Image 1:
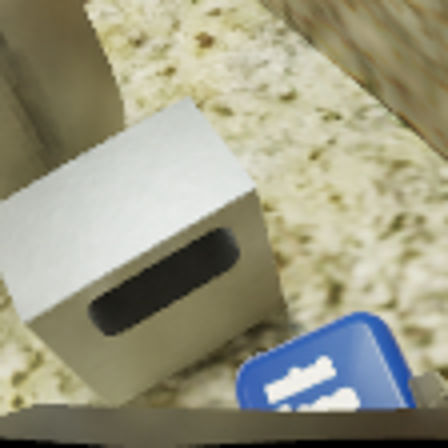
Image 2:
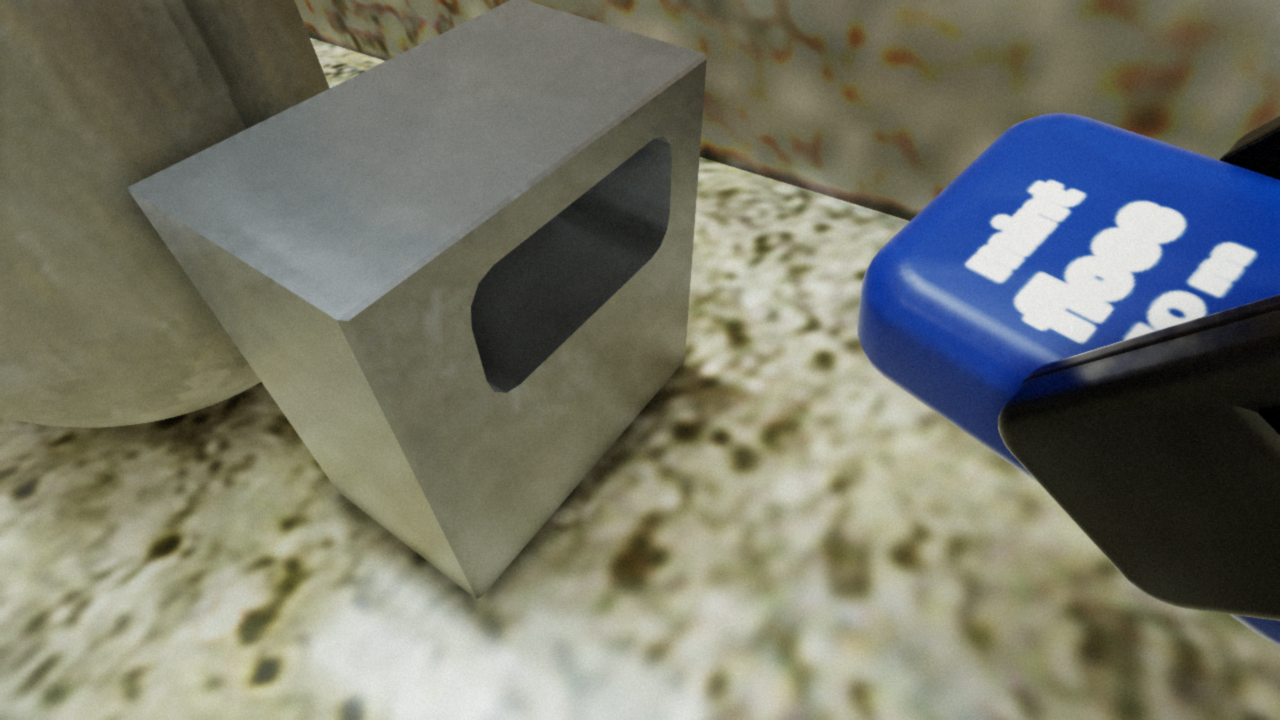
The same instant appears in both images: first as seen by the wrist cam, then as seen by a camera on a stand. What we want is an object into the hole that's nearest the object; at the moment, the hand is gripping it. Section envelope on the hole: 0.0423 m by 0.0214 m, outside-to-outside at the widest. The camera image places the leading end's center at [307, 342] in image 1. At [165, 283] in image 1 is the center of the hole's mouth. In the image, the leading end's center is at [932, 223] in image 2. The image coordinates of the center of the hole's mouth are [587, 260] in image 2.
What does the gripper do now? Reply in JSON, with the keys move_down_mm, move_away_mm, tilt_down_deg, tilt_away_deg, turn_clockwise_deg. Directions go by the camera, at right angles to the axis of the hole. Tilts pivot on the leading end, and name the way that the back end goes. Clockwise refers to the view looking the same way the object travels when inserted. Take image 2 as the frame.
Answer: {"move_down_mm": 20.9, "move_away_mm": -7.9, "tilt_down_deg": -7, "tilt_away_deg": 12, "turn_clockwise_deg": 13}
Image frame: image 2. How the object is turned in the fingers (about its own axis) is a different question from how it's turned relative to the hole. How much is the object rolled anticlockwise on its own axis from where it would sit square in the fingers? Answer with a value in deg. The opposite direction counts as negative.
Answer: 2.3
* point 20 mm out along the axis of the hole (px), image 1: [202, 344]
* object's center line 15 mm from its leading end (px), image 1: [330, 402]
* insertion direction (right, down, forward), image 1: [-0.52, -0.70, 0.49]
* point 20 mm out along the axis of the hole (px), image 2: [711, 319]
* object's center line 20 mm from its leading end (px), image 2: [1102, 306]
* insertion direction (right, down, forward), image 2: [-0.82, -0.43, 0.38]
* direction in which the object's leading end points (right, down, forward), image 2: [-0.66, -0.54, 0.52]
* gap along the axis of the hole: 38.1 mm
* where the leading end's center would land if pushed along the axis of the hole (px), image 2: [667, 128]
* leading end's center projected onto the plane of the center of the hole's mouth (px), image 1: [224, 223]
